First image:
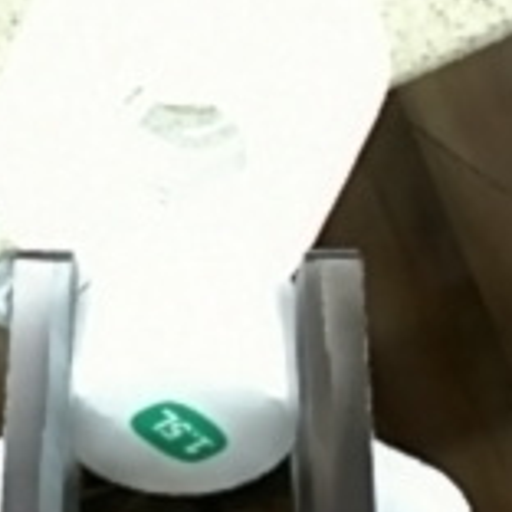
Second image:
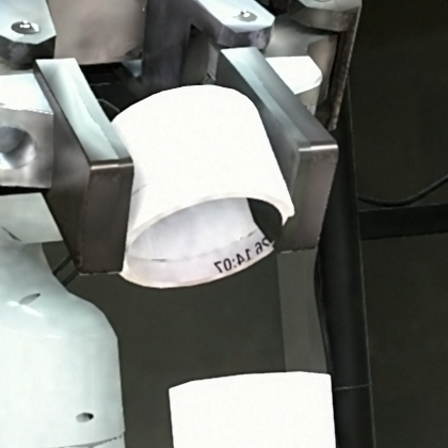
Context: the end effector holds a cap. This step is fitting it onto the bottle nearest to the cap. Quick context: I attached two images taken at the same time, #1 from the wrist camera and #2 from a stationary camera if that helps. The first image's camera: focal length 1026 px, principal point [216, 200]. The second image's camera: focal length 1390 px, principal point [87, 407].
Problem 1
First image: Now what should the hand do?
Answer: Tilt the cap's tail end 29° up in the image, pivoting on its leading end. Shift the cap 15.1 mm up in the image. Then slide it straight on.
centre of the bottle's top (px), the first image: [185, 166]
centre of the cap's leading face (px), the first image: [182, 304]
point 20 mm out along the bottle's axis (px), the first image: [184, 193]
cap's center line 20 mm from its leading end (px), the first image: [180, 422]
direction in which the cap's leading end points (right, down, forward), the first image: [-0.02, -0.66, 0.75]
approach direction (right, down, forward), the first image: [-0.03, -0.22, 0.98]
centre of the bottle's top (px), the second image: [249, 382]
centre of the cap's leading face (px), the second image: [204, 242]
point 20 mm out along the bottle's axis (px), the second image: [239, 258]
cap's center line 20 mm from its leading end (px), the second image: [176, 144]
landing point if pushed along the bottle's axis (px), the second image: [216, 377]
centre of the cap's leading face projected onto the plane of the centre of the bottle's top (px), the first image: [183, 258]

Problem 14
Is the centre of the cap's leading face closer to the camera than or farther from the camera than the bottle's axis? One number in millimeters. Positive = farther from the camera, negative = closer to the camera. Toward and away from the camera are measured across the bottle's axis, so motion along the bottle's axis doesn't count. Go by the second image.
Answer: 14.1
